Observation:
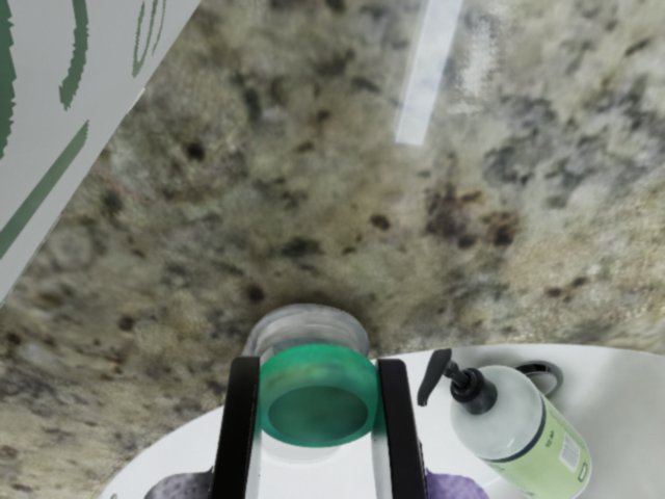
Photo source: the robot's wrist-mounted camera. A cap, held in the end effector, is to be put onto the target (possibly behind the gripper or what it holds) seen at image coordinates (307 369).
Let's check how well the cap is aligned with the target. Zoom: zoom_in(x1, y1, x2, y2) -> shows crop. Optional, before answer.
zoom_in(230, 259, 470, 499)
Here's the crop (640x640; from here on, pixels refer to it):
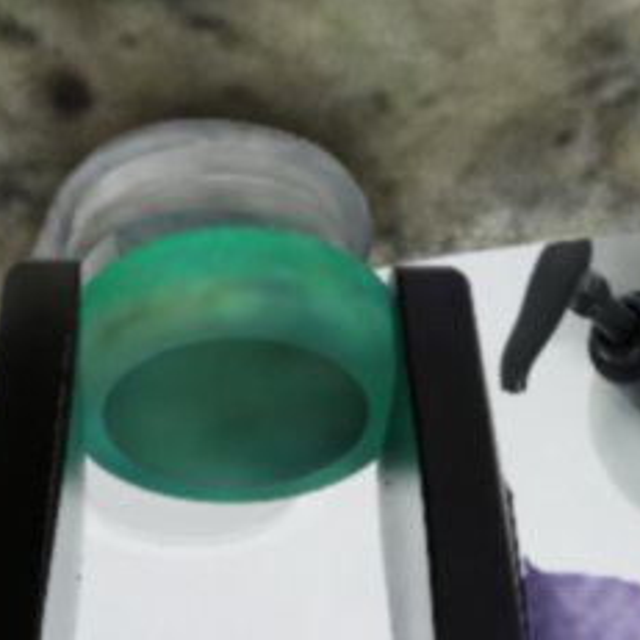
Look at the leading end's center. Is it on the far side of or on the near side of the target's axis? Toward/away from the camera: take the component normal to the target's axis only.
far side
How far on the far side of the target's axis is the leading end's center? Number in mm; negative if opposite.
1.8
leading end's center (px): [236, 331]
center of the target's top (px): [207, 296]
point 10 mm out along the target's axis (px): [205, 388]
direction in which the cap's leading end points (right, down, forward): [-0.03, -0.64, 0.77]
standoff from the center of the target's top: 2.6 mm
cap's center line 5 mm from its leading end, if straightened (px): [235, 377]
